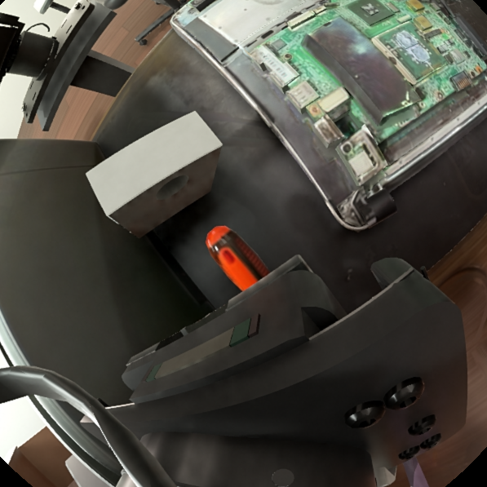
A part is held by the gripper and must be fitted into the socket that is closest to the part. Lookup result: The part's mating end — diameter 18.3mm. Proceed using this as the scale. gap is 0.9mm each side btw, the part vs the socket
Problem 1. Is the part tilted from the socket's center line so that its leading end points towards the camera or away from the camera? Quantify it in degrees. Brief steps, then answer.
If it were straight, the part would be seen about 84° from end-on
It's seen about 90° from end-on
Its back end leans 90 - 84 = 6° away from the camera, so its leading end points towards the camera
=> towards, 6°
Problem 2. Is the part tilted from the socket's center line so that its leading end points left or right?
left
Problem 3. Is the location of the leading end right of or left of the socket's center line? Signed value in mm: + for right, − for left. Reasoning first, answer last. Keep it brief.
Leading end at [211, 230], socket at [172, 187]
Gap along the axis ≈ 29.5 mm
Pushed straight in, it lands at [180, 185]
Its miss has a component of 8.0 px right
Scale that way ≈ 1.9 px/mm
Offset = 8.0 / 1.9 = 4.2 mm
=> 4.2
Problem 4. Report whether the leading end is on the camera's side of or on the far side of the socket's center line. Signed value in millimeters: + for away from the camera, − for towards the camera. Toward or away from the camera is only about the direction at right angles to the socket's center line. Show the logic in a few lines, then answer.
Leading end at [211, 230], socket at [172, 187]
Gap along the axis ≈ 29.5 mm
Pushed straight in, it lands at [180, 185]
Its miss has a component of 2.6 px away from the camera
Scale that way ≈ 0.64 px/mm
Offset = 2.6 / 0.64 = 4.1 mm
=> 4.1
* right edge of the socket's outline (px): [188, 176]
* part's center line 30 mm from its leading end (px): [249, 273]
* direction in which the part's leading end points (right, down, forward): [-0.65, -0.76, -0.09]
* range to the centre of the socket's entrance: 11.9 cm
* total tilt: 8°
